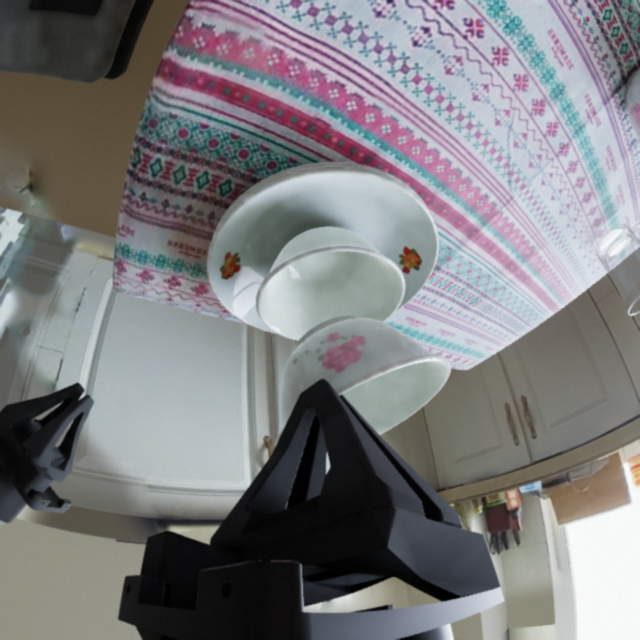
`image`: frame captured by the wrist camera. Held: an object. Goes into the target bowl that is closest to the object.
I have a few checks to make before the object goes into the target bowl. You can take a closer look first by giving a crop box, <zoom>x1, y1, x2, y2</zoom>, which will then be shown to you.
<zoom>160, 160, 500, 500</zoom>
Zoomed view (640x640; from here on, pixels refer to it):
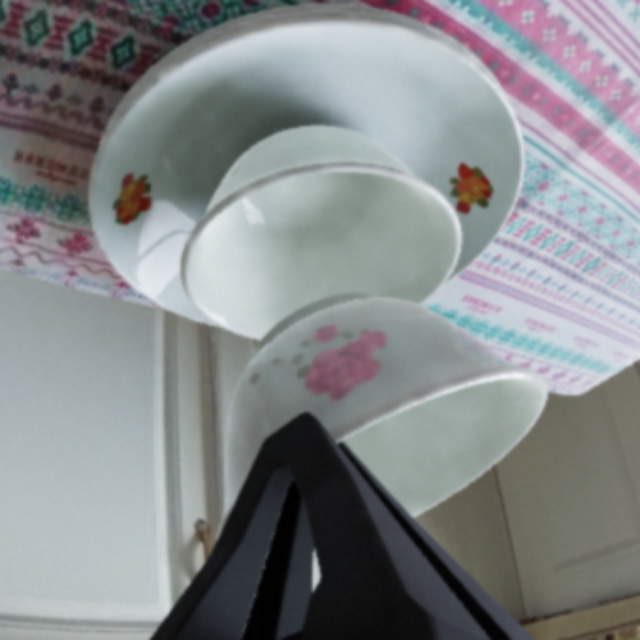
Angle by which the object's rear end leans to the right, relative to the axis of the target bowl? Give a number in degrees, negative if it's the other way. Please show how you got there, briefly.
Leading end at [323, 347]
50 mm back along its center line: [387, 474]
If it were straight, that would be at [344, 489]
The difference has a component of 45.0 px to the right
At about 3.32 px/mm, that's 45.0 / 3.32 = 13.6 mm
Its rear end leans asin(13.6 / 50) = 16° that way, so its leading end points to the left
So: 16
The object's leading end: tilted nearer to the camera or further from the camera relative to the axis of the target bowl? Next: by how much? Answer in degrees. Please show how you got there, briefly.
If it were straight, the object would be seen about 61° from end-on
It's seen about 59° from end-on
Its rear end leans 61 - 59 = 2° nearer to the camera, so its leading end points further from the camera
So: Further, 2°
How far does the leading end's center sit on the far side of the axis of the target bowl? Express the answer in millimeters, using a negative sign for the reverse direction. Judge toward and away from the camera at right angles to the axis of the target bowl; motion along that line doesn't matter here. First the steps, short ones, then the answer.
Leading end at [323, 347], target bowl at [324, 271]
Gap along the axis ≈ 35.7 mm
Pushed straight in, it lands at [310, 265]
Its miss has a component of 8.1 px nearer to the camera
Scale that way ≈ 1.6 px/mm
Offset = 8.1 / 1.6 = 5.1 mm
So: -5.1
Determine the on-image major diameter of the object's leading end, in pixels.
158 px
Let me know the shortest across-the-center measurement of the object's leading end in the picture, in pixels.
81 px
